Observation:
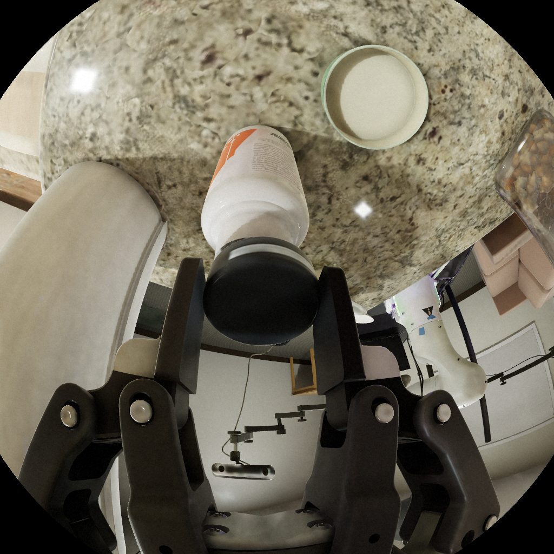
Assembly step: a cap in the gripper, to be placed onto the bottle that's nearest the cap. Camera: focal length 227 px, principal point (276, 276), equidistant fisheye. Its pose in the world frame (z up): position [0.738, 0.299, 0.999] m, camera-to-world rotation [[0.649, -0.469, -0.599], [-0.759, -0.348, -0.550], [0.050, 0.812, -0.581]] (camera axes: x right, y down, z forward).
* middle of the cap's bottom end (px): (261, 284)
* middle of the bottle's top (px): (254, 266)
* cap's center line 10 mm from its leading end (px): (262, 302)
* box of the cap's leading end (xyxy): [208, 236, 315, 321]
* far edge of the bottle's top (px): (254, 288)
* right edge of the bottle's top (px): (294, 266)
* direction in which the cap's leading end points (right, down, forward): [-0.07, -0.59, 0.80]
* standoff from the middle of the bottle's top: 8.3 mm
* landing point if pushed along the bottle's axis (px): (261, 267)
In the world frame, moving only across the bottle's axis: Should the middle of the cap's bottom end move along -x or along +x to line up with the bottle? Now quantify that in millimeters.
1.2 mm -x
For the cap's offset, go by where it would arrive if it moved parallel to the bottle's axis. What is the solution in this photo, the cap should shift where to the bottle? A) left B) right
A
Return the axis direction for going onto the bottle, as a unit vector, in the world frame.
[0.00, 0.00, -1.00]
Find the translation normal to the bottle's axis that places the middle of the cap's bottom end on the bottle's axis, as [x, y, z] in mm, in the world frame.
[-1.2, 2.8, 0.0]
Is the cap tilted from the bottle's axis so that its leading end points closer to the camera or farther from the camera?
farther
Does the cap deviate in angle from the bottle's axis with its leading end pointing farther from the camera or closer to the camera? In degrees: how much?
18.0 degrees farther
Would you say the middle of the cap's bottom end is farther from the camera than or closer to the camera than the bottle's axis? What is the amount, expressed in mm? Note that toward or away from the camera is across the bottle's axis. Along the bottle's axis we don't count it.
0.7 mm farther
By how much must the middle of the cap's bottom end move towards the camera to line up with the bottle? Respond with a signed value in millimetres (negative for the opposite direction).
0.7
